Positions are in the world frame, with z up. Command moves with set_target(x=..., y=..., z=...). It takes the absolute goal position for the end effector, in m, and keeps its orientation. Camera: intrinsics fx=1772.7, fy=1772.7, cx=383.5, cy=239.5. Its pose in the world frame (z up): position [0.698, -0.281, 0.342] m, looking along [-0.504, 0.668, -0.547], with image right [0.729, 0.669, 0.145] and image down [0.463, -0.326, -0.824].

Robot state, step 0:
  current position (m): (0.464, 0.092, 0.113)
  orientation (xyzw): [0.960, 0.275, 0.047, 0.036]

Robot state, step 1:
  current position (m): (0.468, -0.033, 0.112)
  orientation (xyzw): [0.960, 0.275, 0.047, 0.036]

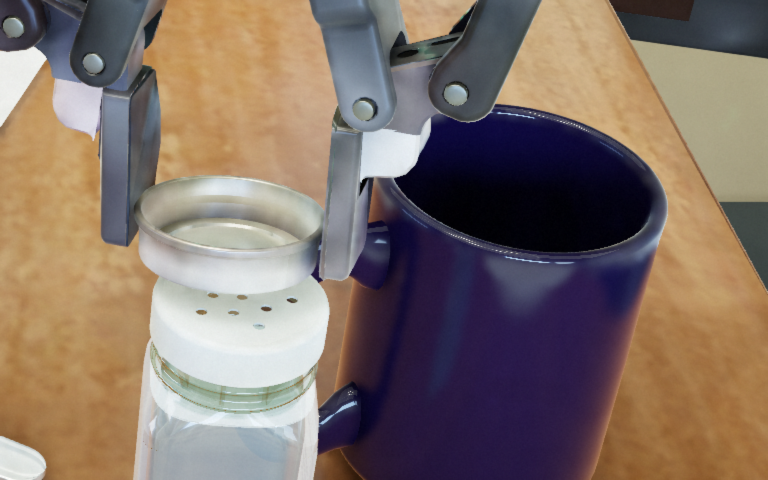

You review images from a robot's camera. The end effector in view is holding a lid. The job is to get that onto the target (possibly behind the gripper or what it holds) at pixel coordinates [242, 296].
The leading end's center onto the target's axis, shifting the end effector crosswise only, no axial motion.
set_target(x=0.475, y=-0.035, z=0.112)

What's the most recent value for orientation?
[0.960, 0.275, 0.047, 0.036]
